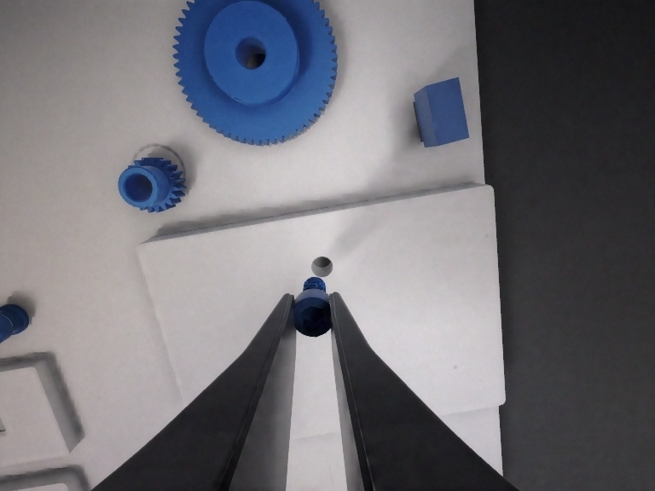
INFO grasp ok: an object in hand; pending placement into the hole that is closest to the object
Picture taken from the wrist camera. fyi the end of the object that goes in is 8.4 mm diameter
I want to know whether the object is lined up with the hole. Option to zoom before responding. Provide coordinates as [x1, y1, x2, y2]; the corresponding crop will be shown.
[270, 230, 370, 330]
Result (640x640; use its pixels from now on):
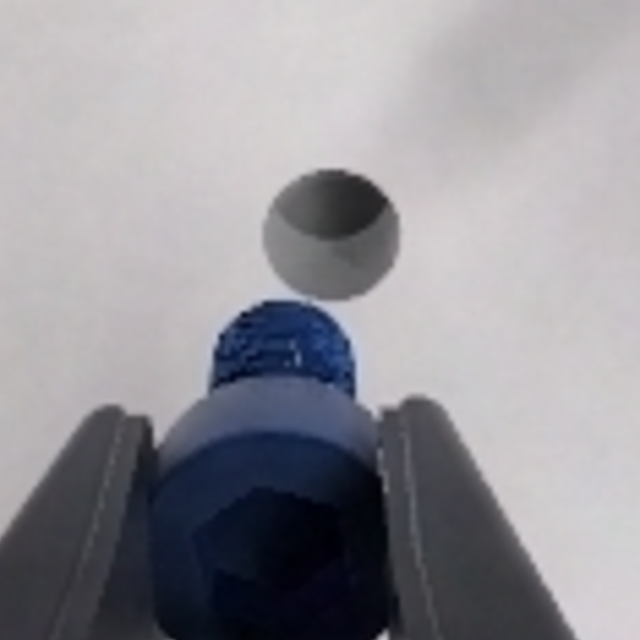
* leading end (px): [283, 363]
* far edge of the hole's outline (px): [331, 301]
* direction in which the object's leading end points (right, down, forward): [-0.01, -0.22, 0.98]
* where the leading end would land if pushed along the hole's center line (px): [286, 263]
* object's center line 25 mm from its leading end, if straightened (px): [277, 544]
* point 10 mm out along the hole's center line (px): [333, 283]

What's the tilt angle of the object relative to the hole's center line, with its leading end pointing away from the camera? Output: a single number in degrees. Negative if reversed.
+1

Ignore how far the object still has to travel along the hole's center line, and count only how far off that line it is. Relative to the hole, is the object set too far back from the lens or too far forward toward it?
Too far back from the lens, 1.9 mm.

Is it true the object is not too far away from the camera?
No
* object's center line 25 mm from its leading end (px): [271, 535]
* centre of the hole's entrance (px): [332, 236]
